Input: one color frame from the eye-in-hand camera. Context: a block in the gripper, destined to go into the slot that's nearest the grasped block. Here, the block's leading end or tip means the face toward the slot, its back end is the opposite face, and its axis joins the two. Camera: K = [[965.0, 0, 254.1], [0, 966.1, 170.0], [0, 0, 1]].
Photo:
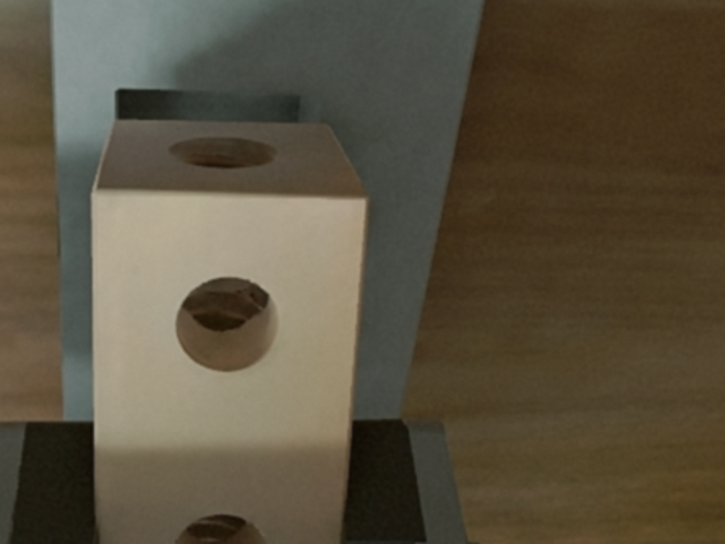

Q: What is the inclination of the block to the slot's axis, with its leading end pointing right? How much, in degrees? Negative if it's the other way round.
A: 0
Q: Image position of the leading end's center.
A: (215, 326)
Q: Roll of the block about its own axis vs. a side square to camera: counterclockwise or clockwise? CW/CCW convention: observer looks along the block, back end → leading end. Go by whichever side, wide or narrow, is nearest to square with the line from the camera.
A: clockwise
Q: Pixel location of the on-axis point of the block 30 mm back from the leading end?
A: (224, 444)
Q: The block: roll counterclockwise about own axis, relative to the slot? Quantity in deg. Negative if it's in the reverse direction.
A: 1
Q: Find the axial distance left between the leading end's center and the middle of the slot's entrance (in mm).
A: 18 mm
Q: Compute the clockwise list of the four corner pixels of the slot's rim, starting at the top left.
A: (114, 88), (322, 94), (284, 406), (113, 407)
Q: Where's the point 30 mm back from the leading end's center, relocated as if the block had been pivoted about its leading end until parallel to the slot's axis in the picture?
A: (228, 490)
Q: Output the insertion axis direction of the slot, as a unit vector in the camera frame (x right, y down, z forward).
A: [-0.09, -0.50, 0.86]
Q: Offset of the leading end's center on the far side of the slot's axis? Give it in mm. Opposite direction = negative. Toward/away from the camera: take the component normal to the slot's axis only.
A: -2
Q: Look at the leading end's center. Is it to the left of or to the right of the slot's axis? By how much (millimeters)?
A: 0 mm
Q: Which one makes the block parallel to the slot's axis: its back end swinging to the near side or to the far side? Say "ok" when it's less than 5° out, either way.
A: far side
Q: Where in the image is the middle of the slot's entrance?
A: (209, 264)
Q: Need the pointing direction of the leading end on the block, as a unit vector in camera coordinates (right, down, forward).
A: [-0.07, -0.30, 0.95]
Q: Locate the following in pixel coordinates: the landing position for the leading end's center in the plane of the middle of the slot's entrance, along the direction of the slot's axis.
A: (209, 254)
